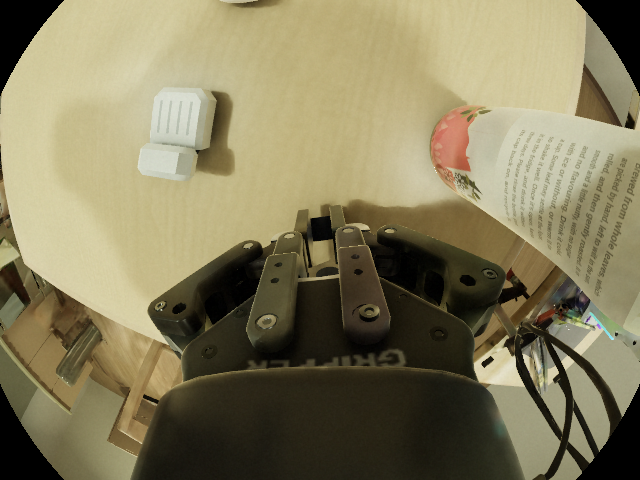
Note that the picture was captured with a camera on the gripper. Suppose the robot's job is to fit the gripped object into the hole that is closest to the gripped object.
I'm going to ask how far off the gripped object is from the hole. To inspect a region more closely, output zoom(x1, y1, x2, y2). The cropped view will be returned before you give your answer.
zoom(270, 190, 370, 290)
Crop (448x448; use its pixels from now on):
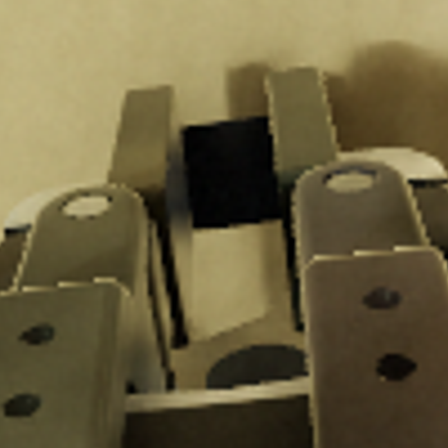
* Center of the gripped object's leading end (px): (242, 223)
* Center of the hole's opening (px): (261, 376)
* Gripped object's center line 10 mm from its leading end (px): (233, 154)
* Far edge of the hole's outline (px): (257, 344)
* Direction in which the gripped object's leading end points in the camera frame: [0.14, 0.99, 0.05]
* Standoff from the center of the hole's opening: 22.0 mm
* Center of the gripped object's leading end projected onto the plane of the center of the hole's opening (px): (260, 348)
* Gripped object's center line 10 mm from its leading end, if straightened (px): (233, 160)

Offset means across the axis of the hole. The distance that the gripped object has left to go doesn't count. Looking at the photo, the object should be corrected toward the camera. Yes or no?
Yes

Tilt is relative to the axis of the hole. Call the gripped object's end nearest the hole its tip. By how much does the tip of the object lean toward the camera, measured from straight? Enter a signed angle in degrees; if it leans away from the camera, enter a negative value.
25°

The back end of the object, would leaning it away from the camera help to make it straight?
No
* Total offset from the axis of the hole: 7.2 mm
